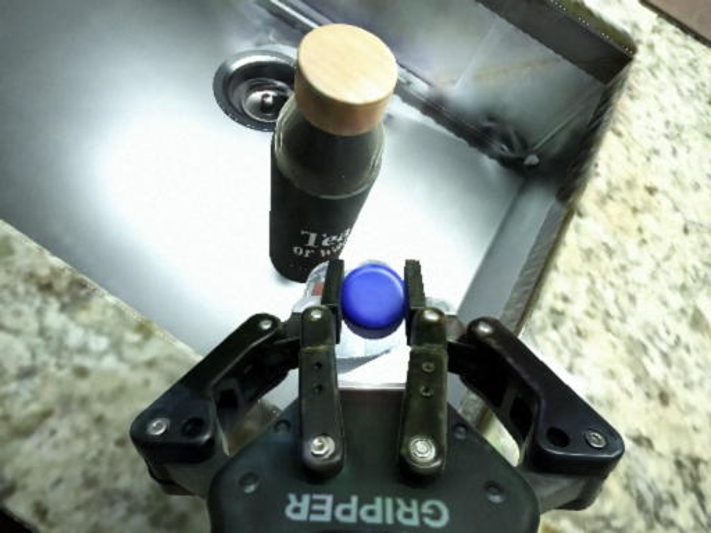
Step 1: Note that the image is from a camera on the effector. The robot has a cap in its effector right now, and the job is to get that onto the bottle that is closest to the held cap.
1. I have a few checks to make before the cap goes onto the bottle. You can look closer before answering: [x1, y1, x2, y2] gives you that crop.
[290, 230, 460, 400]
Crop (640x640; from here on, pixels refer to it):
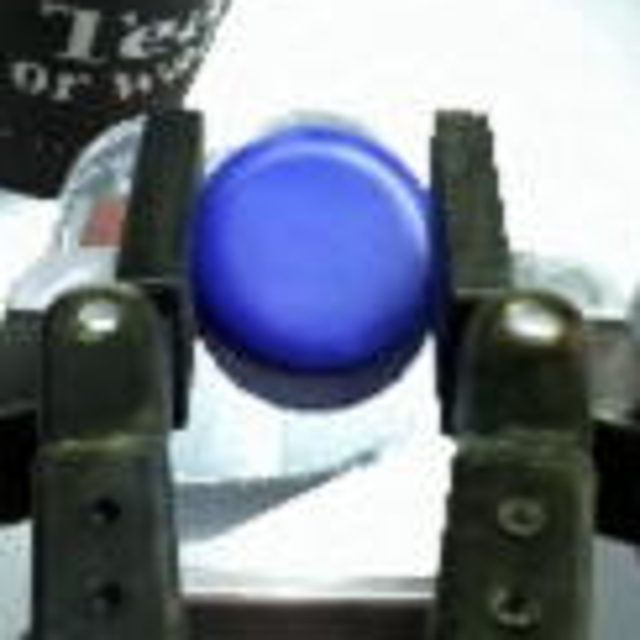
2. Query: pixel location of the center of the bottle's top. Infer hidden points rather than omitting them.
(325, 194)
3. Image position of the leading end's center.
(313, 292)
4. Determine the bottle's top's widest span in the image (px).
188 px
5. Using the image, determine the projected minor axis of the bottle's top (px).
171 px
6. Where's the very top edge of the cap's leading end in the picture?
(311, 177)
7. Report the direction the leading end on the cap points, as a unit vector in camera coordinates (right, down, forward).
[0.04, 0.36, 0.93]
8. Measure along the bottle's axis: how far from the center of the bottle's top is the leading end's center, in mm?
6 mm
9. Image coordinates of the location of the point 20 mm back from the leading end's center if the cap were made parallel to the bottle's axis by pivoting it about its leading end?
(356, 250)
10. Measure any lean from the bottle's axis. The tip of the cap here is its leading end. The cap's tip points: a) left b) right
b
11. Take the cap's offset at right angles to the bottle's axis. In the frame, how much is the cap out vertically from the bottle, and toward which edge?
15 mm, toward the bottom edge
